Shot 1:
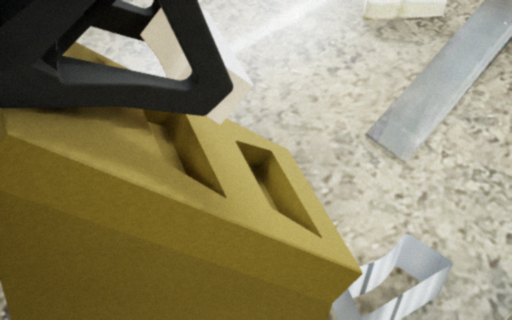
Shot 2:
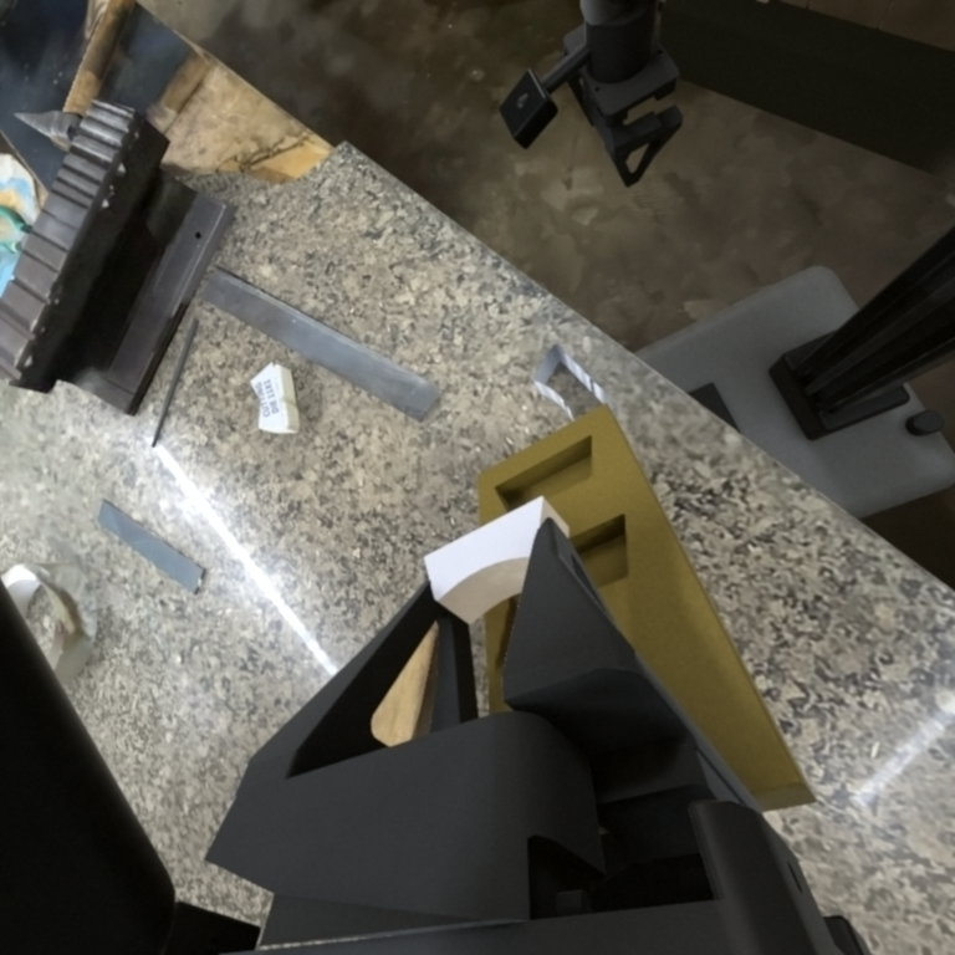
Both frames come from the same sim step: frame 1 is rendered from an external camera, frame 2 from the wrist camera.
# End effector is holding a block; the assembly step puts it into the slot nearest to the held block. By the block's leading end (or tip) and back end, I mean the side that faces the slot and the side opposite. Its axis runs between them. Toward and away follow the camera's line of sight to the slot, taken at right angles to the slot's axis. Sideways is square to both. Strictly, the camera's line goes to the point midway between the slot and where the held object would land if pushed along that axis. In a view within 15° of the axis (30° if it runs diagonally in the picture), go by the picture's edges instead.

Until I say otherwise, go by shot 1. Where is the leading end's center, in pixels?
(176, 73)

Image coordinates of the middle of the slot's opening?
(176, 137)

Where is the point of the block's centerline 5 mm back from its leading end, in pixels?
(184, 62)

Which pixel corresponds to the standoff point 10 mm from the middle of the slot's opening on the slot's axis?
(194, 117)

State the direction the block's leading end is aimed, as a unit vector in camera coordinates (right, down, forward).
[-0.63, 0.71, 0.32]

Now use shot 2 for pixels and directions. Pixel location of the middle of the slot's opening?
(566, 568)

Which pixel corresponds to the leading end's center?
(511, 579)

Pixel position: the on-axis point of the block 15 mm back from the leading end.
(486, 556)

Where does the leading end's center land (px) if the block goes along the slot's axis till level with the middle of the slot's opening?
(534, 600)

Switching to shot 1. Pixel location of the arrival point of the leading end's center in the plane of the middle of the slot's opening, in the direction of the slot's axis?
(149, 105)

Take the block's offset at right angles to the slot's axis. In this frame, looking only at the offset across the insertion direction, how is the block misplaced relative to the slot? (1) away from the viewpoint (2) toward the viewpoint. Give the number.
1

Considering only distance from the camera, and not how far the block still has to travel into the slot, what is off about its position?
It is too far from the camera
